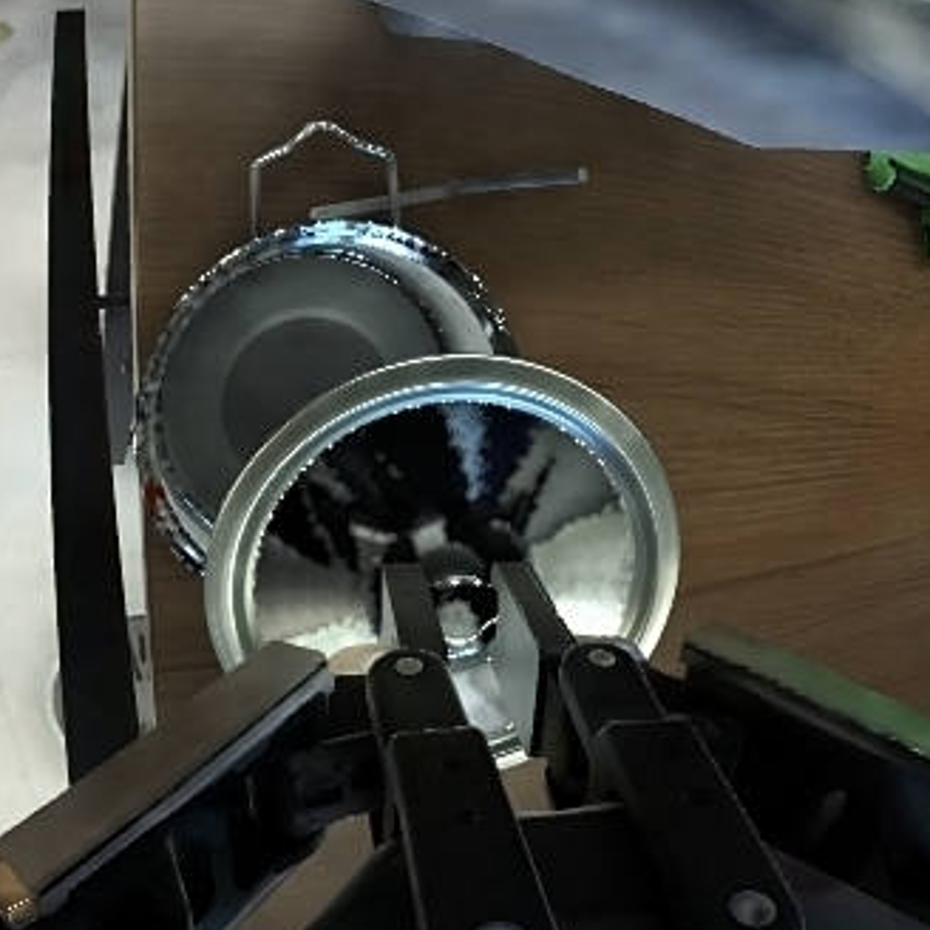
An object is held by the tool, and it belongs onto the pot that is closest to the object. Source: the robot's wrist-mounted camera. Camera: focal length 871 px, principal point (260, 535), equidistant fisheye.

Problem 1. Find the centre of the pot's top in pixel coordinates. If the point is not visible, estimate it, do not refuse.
(343, 430)
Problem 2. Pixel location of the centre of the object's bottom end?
(449, 589)
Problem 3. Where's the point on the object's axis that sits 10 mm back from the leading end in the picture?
(457, 614)
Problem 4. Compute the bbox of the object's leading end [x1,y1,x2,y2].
[241, 388, 643, 750]
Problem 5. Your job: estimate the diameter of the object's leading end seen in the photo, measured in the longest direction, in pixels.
408 px
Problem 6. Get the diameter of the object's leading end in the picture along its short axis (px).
353 px
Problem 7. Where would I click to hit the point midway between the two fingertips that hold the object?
(453, 606)
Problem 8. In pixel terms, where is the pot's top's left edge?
(132, 441)
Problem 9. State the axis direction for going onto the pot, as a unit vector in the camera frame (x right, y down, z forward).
[-0.21, -0.33, 0.92]
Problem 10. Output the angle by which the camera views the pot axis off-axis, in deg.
22 degrees
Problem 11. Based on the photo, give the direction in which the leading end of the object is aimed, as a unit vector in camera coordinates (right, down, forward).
[0.02, -0.44, 0.90]
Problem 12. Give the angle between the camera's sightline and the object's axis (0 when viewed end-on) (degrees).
31 degrees
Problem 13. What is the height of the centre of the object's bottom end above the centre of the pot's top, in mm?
45.3 mm
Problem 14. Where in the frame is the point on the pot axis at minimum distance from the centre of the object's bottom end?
(414, 483)
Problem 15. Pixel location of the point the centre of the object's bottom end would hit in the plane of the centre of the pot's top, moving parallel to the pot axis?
(375, 518)
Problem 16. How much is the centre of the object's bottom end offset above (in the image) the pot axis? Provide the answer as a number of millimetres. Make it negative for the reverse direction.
-22.9
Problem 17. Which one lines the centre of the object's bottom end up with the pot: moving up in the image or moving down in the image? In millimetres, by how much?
up, 22.9 mm
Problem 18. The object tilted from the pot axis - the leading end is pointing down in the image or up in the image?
up
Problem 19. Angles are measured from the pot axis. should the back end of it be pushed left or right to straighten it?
right
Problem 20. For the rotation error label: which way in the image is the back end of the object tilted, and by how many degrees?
Left, 13°
